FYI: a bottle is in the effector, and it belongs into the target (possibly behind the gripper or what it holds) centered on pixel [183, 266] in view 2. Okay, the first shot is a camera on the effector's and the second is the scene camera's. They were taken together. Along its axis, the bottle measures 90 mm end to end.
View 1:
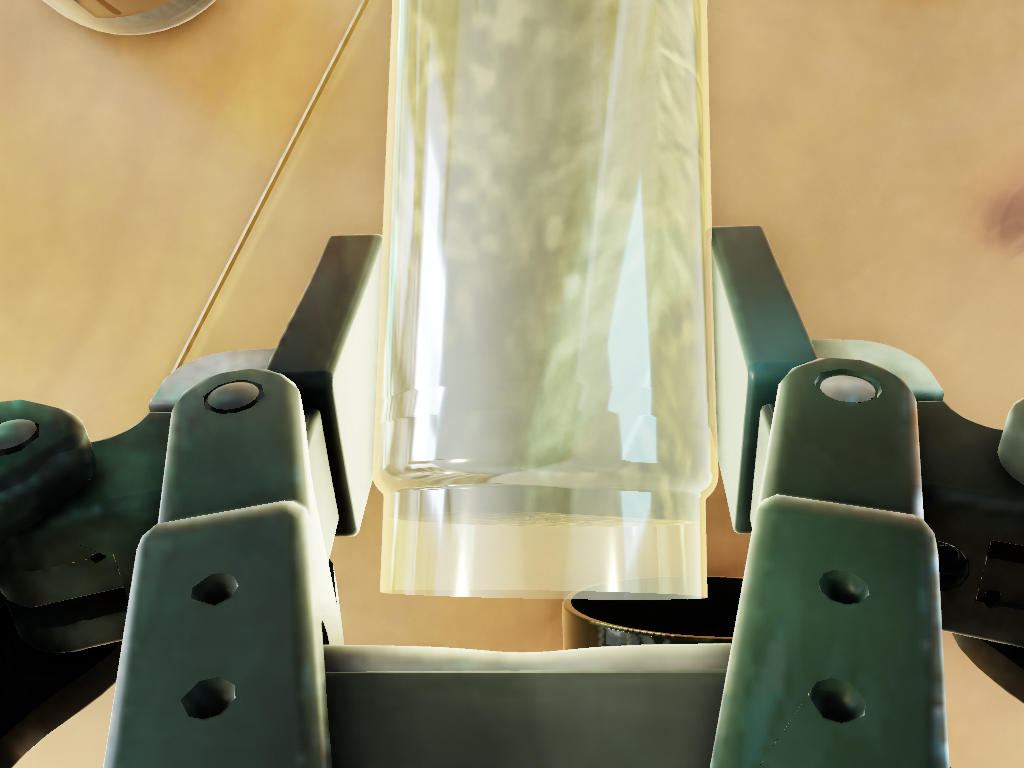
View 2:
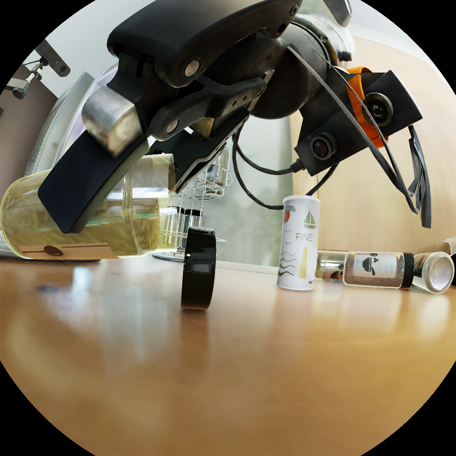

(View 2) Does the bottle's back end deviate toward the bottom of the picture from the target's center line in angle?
yes
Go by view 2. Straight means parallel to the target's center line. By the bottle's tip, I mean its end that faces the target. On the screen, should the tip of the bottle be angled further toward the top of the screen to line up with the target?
No
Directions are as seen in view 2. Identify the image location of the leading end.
[173, 202]
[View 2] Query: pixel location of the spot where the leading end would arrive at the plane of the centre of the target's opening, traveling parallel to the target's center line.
[190, 204]
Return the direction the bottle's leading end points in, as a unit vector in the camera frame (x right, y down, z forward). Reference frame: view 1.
[-0.02, 0.98, -0.18]
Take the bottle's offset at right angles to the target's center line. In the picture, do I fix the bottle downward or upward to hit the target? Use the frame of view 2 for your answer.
Fix it downward in the picture.
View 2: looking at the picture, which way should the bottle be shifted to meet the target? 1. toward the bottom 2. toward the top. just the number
1
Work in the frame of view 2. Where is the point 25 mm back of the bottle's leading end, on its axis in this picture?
[116, 206]
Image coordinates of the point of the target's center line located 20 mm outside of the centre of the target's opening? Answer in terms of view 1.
[707, 469]
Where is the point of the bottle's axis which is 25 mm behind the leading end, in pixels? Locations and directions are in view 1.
[544, 394]
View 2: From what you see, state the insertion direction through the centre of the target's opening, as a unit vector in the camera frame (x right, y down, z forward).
[0.97, 0.12, 0.21]
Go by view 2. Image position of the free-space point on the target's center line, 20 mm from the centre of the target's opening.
[147, 262]
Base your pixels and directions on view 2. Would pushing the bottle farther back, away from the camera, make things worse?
No
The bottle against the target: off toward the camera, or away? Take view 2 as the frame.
toward the camera
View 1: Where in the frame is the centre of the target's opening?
[708, 602]
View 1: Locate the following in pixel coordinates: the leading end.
[542, 593]
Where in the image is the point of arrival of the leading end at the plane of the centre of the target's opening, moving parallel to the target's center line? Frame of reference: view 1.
[543, 651]
